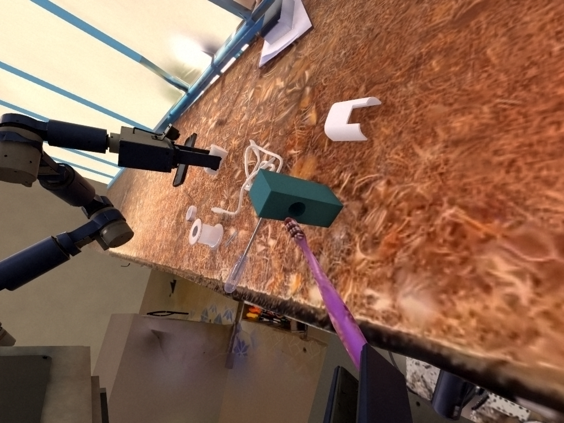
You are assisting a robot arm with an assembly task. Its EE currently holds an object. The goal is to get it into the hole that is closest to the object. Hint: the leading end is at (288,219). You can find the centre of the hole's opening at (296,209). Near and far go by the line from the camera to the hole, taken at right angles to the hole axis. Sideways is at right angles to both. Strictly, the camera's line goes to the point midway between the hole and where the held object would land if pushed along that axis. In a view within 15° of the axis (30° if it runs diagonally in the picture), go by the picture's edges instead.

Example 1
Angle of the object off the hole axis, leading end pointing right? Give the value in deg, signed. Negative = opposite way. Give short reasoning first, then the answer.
Leading end at (288,219)
50 mm back along its center line: (309,257)
If it were straight, that would be at (308,257)
The difference has a component of 0.8 px right
At about 1.19 px/mm, that's 0.8 / 1.19 = 0.7 mm
Its back end leans asin(0.7 / 50) = 1° that way, so its leading end points left
Final answer: -1
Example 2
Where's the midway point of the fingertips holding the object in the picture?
(368,373)
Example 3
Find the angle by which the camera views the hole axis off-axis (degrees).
46
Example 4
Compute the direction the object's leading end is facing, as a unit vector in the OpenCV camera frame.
[-0.33, -0.61, 0.72]
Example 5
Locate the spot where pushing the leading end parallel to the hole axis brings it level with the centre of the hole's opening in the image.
(286,216)
